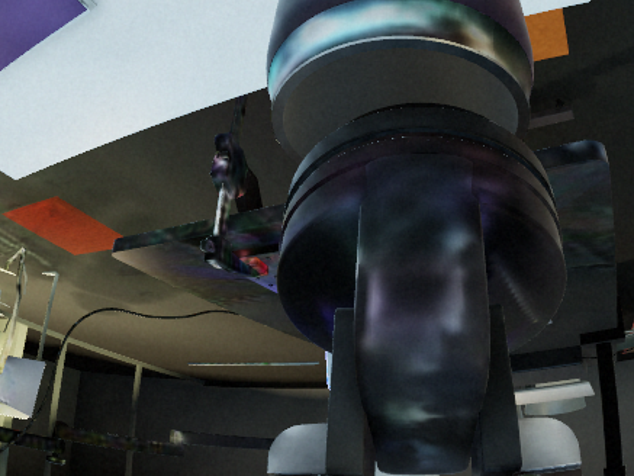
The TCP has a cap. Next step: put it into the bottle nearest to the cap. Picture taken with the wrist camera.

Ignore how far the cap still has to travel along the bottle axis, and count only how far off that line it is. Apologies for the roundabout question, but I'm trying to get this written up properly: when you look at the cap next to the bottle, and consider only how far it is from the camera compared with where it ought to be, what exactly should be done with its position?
Move it closer to the camera

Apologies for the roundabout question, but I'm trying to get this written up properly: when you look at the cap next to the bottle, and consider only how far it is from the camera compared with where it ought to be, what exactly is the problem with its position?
It's too far from the camera

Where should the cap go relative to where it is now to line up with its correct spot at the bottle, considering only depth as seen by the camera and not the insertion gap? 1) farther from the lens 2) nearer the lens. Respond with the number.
2

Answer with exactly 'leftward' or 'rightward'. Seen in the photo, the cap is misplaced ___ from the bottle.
rightward

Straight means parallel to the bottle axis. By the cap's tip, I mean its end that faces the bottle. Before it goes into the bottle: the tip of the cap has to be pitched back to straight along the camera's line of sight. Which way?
Toward the lens

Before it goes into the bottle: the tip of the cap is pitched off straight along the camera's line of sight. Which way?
Away from the lens

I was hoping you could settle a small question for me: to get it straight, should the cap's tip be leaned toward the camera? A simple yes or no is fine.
Yes
